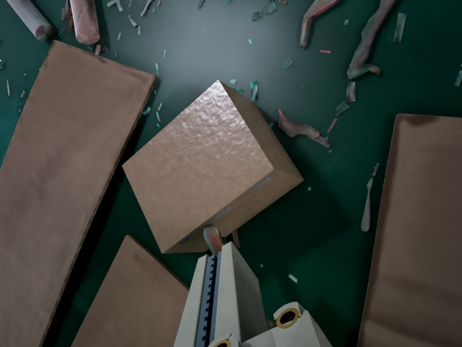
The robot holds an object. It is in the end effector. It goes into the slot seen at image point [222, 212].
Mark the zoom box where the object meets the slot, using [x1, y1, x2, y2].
[150, 180, 250, 280]
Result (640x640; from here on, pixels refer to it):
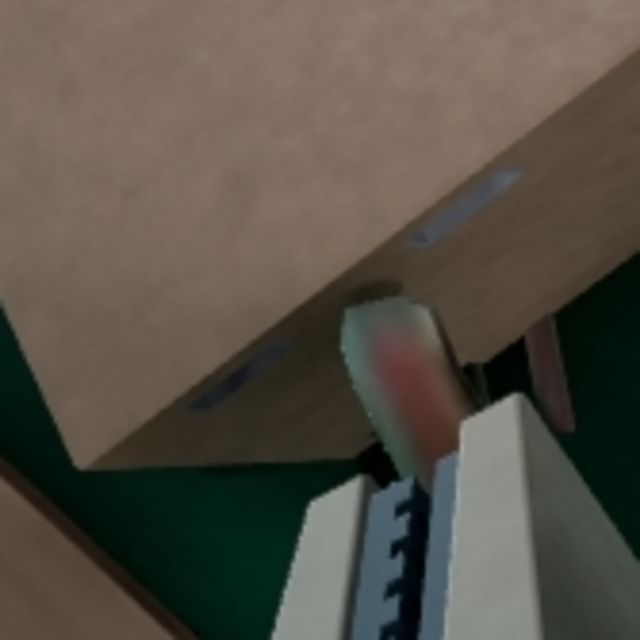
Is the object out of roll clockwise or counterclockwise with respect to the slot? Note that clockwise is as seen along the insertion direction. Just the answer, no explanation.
Clockwise
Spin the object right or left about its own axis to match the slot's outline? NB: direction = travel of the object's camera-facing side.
Left
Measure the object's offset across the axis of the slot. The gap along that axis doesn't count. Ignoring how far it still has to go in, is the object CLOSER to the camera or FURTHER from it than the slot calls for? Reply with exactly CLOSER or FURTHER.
FURTHER
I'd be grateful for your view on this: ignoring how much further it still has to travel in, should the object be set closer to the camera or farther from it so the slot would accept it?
closer
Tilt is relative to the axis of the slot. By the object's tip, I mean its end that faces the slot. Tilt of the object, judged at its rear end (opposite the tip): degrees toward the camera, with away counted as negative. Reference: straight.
-8°
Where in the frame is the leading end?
[366, 298]
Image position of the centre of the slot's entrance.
[464, 208]
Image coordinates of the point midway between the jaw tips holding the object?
[499, 600]
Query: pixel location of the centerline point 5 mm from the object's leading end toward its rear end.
[403, 366]
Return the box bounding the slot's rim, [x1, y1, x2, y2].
[407, 171, 522, 243]
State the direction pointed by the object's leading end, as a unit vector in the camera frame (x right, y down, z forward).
[-0.49, -0.84, 0.25]
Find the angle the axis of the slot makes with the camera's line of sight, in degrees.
72
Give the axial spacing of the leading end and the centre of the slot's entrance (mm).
1
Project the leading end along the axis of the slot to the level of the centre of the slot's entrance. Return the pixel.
[357, 281]
